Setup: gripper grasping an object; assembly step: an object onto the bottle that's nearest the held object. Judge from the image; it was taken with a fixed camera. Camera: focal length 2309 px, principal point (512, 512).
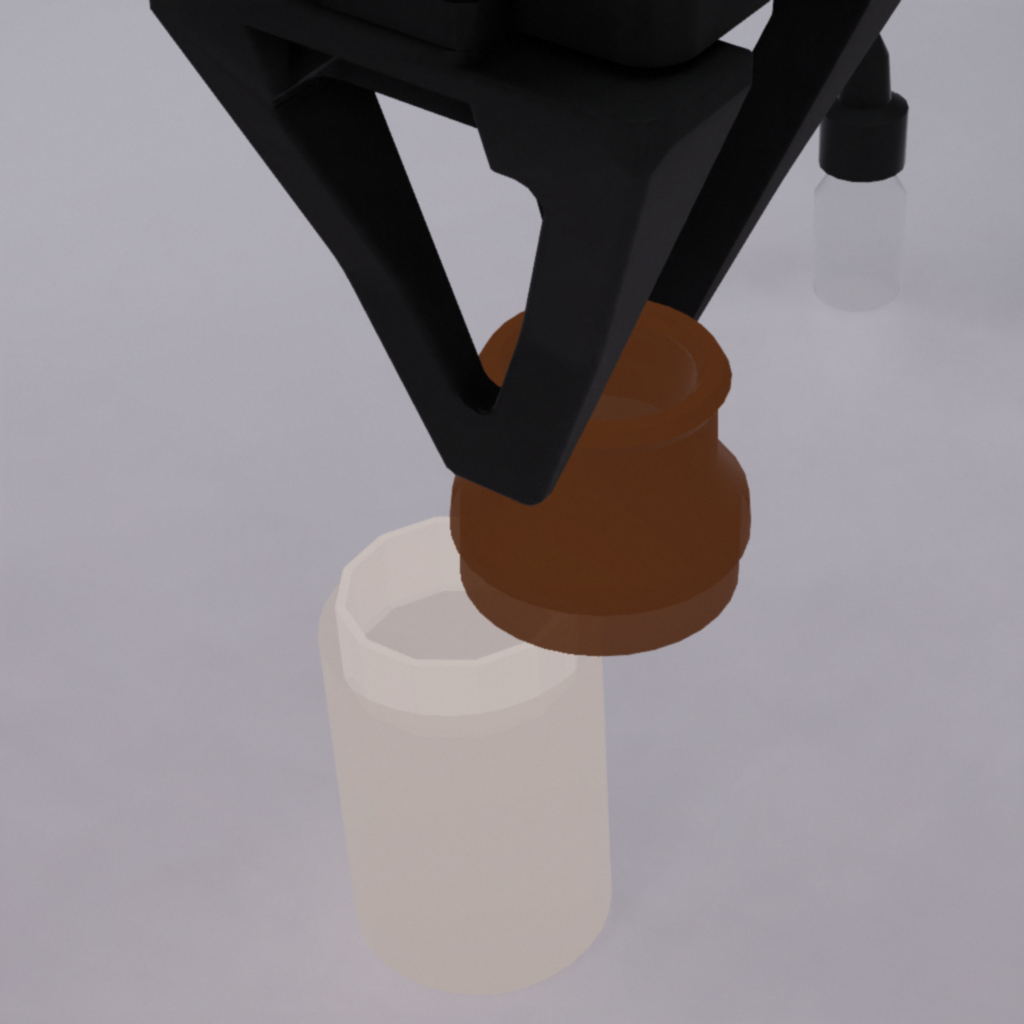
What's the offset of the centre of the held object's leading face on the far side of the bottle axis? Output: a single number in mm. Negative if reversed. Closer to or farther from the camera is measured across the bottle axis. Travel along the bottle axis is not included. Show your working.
Leading end at (599, 563), bottle at (456, 588)
Gap along the axis ≈ 9.3 mm
Pushed straight on, it lands at (601, 615)
Its miss has a component of 35.8 px to the near side
Scale that way ≈ 4.47 px/mm
Offset = 35.8 / 4.47 = 8.0 mm
So: -8.0
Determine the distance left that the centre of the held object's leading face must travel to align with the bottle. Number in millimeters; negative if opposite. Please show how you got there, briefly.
Leading end at (599, 563), bottle at (456, 588)
Gap along the axis ≈ 9.3 mm
Pushed straight on, it lands at (601, 615)
Its miss has a component of 143.1 px right
Scale that way ≈ 7.04 px/mm
Offset = 143.1 / 7.04 = 20.3 mm
So: 20.3
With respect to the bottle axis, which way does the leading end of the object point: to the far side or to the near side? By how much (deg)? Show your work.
If it were straight, the object would be seen about 51° from end-on
It's seen about 51° from end-on
Its rear end leans 51 - 51 = 0°
So: 0°
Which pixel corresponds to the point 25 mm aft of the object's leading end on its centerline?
(602, 416)
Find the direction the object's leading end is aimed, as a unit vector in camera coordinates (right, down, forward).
[0.01, 0.79, 0.61]
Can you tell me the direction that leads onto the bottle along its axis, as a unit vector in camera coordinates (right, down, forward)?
[0.05, 0.80, 0.60]
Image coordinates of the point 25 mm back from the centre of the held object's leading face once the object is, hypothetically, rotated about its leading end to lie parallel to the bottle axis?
(593, 415)
